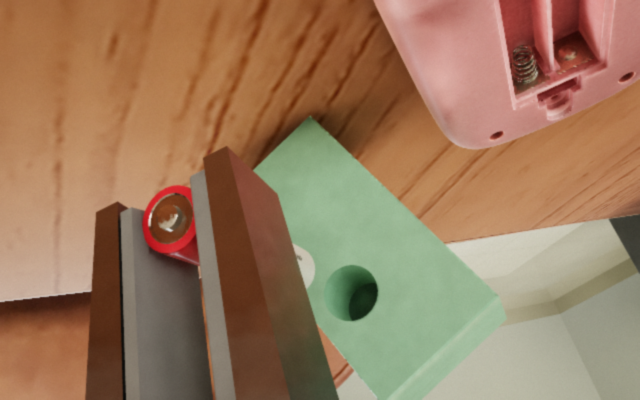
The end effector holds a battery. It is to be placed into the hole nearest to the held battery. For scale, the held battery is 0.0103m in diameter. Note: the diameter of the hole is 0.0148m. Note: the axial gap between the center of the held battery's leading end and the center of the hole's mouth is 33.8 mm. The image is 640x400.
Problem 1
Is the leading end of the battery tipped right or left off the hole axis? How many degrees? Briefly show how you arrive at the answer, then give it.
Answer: Leading end at (293,271)
30 mm back along its center line: (218,239)
If it were straight, that would be at (223,229)
The difference has a component of 4.5 px left
At about 5.43 px/mm, that's 4.5 / 5.43 = 0.8 mm
Its back end leans asin(0.8 / 30) = 2° that way, so its leading end points right
So: right, 2°
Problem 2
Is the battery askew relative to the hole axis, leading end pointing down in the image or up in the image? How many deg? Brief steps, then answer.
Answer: Leading end at (293,271)
30 mm back along its center line: (218,239)
If it were straight, that would be at (223,229)
The difference has a component of 8.8 px down in the image
At about 5.83 px/mm, that's 8.8 / 5.83 = 1.5 mm
Its back end leans asin(1.5 / 30) = 3° that way, so its leading end points up in the image
So: up, 3°
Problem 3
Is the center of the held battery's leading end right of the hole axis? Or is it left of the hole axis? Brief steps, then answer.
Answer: Leading end at (293,271), hole at (350,292)
Gap along the axis ≈ 33.8 mm
Pushed straight in, it lands at (342,301)
Its miss has a component of 7.9 px left
Scale that way ≈ 3.65 px/mm
Offset = 7.9 / 3.65 = 2.2 mm
So: left
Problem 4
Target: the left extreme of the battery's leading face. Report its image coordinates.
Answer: (271,273)
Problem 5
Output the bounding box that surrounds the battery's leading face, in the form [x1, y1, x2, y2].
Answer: [271, 247, 316, 295]
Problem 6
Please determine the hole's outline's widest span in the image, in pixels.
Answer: 57 px
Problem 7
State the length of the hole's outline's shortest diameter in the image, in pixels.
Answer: 53 px
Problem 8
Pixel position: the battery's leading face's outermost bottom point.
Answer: (293,296)
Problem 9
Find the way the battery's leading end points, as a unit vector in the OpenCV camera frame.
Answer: [0.37, 0.29, 0.89]
